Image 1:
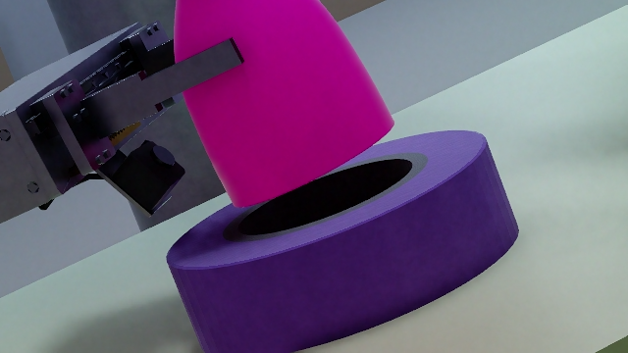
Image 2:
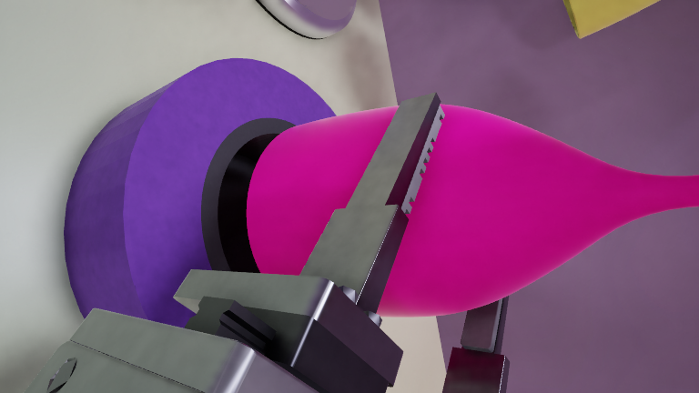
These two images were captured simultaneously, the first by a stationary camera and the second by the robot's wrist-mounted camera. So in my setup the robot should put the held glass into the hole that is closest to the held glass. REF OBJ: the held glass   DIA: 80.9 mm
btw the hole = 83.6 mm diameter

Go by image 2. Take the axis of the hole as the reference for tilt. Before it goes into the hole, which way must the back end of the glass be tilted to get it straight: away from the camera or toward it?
The back end must be tilted 5° away from the camera.

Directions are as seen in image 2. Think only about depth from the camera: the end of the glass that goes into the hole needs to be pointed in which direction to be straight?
Toward the camera

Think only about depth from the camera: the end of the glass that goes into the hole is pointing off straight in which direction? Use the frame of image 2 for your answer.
Away from the camera

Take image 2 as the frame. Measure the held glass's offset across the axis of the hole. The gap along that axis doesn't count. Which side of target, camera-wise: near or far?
Far.

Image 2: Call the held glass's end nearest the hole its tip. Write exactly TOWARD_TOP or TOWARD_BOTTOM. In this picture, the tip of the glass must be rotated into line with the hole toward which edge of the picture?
TOWARD_BOTTOM

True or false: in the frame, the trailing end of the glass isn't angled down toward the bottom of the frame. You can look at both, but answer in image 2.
False
